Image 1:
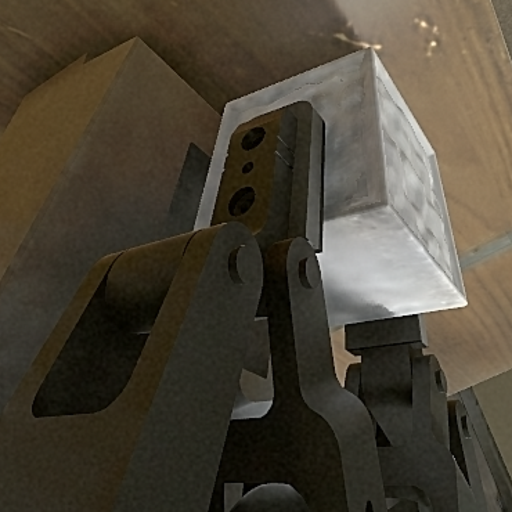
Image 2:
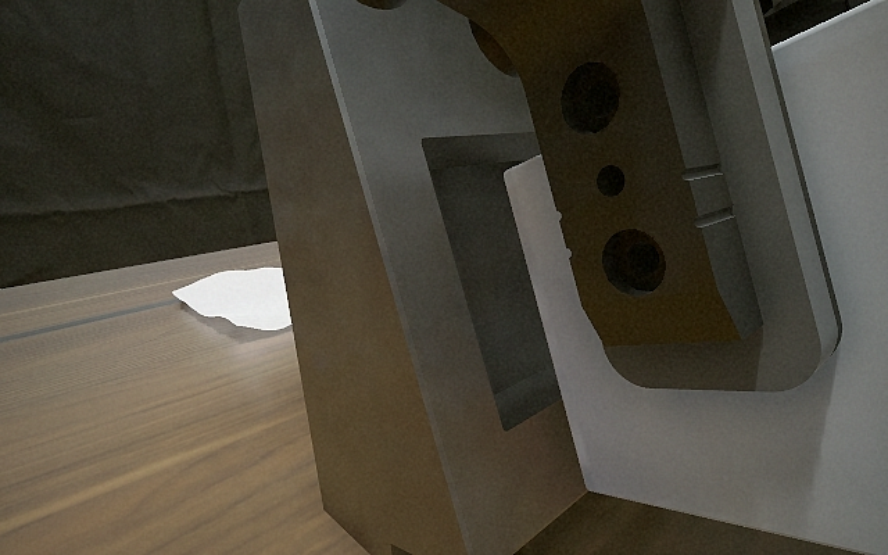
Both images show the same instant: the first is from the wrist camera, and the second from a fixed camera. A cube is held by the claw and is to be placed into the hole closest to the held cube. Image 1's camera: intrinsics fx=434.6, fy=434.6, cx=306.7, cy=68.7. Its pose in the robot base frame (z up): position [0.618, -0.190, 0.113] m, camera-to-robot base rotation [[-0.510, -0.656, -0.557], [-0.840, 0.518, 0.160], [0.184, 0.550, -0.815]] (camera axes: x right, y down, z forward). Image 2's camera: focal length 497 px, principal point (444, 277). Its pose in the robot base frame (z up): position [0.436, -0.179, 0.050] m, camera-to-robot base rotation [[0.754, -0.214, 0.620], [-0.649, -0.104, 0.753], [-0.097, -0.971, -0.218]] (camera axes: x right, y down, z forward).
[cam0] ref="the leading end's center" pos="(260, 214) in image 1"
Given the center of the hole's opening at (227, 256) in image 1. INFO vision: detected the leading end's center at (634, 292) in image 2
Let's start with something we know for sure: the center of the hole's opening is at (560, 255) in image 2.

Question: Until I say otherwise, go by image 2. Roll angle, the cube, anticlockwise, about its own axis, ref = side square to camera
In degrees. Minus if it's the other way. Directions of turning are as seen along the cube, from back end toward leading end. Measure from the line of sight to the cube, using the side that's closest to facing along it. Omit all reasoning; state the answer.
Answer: 8
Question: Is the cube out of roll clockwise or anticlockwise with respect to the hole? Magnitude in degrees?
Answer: Clockwise, 1 deg
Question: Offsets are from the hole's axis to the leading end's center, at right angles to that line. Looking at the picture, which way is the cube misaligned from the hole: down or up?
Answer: Down
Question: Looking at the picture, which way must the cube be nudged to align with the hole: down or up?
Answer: Up
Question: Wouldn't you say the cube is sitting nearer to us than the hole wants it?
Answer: No
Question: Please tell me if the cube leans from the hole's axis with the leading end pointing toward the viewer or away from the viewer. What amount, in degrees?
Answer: Away, 1 deg
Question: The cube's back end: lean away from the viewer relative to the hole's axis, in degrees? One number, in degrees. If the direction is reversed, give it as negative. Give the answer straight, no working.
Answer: -1
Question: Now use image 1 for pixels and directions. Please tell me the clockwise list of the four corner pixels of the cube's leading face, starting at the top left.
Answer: (224, 102), (307, 188), (299, 332), (182, 257)
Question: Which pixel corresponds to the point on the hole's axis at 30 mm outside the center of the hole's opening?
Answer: (311, 237)
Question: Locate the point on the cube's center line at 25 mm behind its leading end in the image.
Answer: (331, 195)
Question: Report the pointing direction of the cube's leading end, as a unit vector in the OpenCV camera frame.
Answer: [-0.86, 0.34, 0.37]
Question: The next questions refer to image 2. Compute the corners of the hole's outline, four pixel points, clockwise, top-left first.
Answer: (419, 138), (601, 128), (661, 338), (504, 433)
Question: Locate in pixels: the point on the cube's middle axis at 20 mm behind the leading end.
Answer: (750, 275)
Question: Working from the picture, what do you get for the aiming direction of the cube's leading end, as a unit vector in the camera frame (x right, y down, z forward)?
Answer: [-0.59, 0.16, 0.79]
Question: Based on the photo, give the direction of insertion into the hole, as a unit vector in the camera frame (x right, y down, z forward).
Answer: [-0.60, 0.17, 0.78]
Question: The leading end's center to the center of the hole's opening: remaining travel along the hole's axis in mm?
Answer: 12.3 mm
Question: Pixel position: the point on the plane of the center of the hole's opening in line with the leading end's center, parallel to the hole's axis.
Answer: (581, 301)
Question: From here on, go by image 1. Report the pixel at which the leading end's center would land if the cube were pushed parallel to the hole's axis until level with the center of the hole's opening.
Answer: (230, 222)
